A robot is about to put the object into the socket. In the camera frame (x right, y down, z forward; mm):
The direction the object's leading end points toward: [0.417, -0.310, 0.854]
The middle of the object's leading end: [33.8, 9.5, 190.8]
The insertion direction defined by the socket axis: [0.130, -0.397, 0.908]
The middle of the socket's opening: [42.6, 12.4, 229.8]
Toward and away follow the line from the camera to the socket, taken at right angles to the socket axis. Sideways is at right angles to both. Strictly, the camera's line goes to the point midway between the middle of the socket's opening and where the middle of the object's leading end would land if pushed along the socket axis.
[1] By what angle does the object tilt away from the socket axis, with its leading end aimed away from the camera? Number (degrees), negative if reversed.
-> 6
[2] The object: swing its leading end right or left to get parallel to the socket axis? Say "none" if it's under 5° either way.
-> left
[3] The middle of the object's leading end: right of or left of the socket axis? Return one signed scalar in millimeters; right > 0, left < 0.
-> -2
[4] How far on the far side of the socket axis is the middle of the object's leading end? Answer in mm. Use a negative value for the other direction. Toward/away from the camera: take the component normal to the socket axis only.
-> -19
